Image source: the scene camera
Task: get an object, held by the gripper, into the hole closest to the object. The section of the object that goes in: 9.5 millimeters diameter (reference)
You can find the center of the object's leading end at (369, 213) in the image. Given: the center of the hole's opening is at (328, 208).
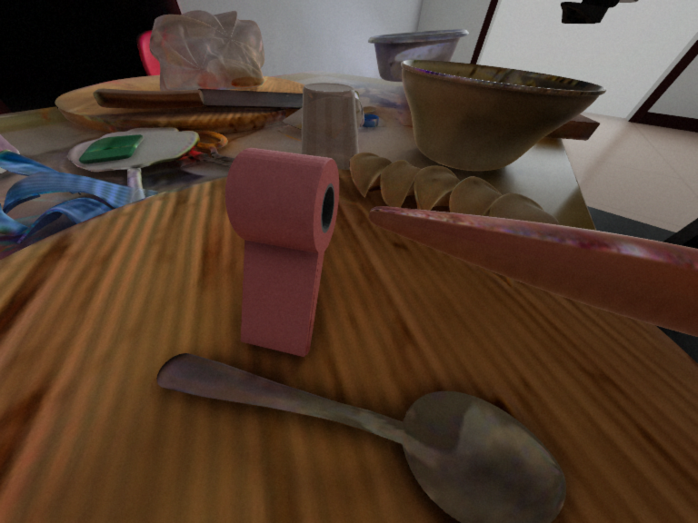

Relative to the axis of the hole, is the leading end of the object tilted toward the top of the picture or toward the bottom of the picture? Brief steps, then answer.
Leading end at (369, 213)
50 mm back along its center line: (516, 249)
If it were straight, that would be at (520, 237)
The difference has a component of 12.8 px toward the bottom of the picture
At about 3.14 px/mm, that's 12.8 / 3.14 = 4.1 mm
Its tail end leans asin(4.1 / 50) = 5° that way, so its leading end points toward the top of the picture
Answer: Up
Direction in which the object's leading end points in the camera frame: [-0.96, -0.26, 0.10]
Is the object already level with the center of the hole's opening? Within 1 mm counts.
No
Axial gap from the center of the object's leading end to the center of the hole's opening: 15.1 mm
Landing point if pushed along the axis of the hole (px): (328, 207)
